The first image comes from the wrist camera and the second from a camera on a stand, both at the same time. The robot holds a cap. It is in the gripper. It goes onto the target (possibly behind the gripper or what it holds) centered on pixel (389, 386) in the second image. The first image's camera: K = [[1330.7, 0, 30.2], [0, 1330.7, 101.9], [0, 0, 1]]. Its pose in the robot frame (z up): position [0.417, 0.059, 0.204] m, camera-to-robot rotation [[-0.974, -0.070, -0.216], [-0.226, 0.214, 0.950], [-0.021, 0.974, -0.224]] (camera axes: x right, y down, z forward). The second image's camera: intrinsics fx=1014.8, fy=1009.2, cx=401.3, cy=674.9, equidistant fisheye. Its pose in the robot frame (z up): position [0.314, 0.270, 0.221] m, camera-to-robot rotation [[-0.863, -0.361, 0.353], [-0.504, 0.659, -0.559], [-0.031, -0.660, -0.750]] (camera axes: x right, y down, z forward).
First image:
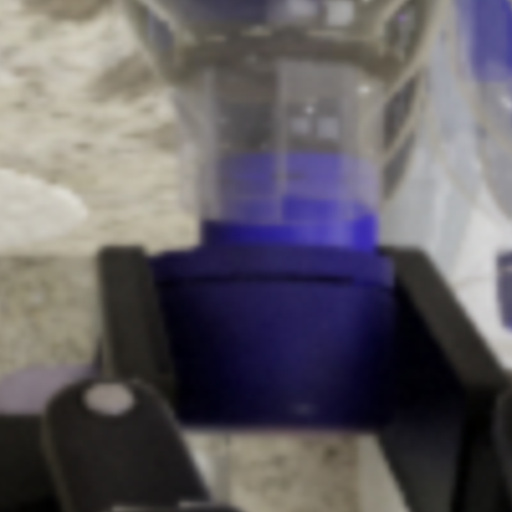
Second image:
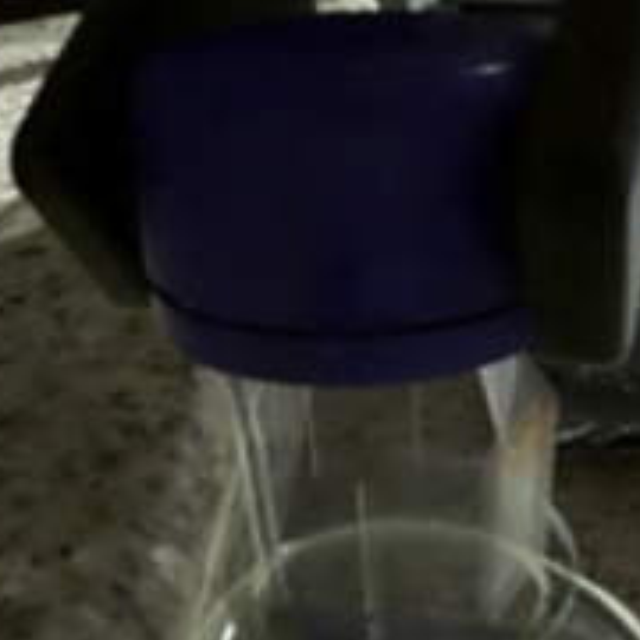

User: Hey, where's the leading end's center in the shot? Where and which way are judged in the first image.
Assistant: [263, 265]
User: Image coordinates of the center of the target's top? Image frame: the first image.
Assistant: [280, 210]
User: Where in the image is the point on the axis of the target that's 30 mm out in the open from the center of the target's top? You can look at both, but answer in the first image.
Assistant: [285, 458]
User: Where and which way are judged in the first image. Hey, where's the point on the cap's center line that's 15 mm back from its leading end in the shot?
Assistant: [266, 390]
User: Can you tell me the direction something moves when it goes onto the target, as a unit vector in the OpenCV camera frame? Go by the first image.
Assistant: [0.02, -0.97, 0.22]
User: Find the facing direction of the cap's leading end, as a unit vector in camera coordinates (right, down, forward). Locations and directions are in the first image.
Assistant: [0.02, -0.96, 0.28]
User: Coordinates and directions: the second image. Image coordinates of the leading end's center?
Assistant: [360, 290]
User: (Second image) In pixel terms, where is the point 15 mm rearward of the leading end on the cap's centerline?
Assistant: [352, 100]
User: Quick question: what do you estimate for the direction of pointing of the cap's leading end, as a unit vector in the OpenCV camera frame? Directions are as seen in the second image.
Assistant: [0.02, 0.70, 0.71]
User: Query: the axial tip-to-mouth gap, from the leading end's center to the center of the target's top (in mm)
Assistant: 7.1
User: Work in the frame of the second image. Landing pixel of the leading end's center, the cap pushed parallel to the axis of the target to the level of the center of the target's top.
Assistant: [365, 370]
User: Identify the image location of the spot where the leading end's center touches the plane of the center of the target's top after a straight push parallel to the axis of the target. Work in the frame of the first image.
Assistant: [262, 207]
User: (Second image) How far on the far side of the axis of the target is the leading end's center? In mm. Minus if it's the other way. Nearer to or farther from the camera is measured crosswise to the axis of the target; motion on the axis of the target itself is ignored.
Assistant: 2.7
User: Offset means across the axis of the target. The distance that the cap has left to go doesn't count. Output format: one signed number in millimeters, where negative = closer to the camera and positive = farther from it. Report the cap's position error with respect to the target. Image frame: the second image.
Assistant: 2.7
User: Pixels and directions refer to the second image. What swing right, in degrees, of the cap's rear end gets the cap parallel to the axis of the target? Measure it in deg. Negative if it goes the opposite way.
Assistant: -1
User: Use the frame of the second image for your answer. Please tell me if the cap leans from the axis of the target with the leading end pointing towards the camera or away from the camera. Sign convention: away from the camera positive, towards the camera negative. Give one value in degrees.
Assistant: -3
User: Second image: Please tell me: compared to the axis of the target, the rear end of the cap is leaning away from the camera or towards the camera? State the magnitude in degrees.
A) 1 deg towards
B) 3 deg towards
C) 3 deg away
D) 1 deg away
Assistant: C
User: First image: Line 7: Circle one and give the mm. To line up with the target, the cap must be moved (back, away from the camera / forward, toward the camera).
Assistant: Back, away from the camera, 2.3 mm
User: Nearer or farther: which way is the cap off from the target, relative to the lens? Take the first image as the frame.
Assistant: Nearer
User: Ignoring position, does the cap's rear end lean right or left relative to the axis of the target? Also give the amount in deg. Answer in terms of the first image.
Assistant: 0 deg
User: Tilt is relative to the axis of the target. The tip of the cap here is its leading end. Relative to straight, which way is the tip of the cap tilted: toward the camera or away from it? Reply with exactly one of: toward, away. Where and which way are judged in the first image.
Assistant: away
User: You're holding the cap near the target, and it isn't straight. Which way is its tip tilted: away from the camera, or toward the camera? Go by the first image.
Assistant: away
